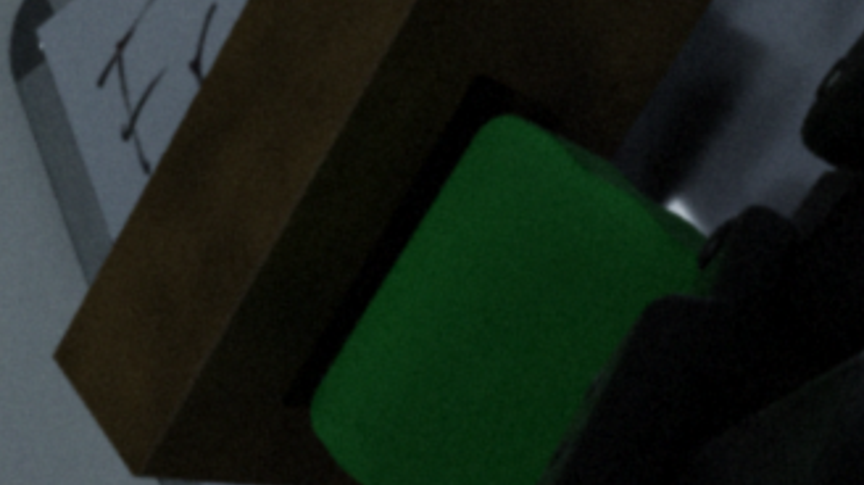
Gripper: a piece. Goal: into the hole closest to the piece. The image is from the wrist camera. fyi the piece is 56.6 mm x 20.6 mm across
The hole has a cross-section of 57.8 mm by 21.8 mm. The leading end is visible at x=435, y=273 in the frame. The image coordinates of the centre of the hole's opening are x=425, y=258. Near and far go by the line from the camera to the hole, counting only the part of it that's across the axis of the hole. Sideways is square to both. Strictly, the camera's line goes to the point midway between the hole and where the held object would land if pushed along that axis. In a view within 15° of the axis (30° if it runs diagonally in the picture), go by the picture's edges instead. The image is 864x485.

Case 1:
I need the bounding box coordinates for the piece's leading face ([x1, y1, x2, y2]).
[302, 110, 563, 413]
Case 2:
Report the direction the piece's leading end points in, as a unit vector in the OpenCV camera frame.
[-0.63, -0.55, 0.55]
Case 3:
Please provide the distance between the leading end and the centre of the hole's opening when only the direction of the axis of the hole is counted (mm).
3.2 mm
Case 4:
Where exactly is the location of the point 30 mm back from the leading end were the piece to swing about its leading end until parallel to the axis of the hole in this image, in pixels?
x=561, y=389
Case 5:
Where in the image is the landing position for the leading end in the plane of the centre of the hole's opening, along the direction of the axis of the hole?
x=422, y=262
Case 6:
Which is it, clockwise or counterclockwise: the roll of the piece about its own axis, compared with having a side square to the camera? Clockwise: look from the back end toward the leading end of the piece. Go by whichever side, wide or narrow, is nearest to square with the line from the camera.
Counterclockwise
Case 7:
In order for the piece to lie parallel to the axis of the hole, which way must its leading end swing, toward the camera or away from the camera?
Away
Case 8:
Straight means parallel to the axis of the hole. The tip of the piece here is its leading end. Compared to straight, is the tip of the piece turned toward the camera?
Yes
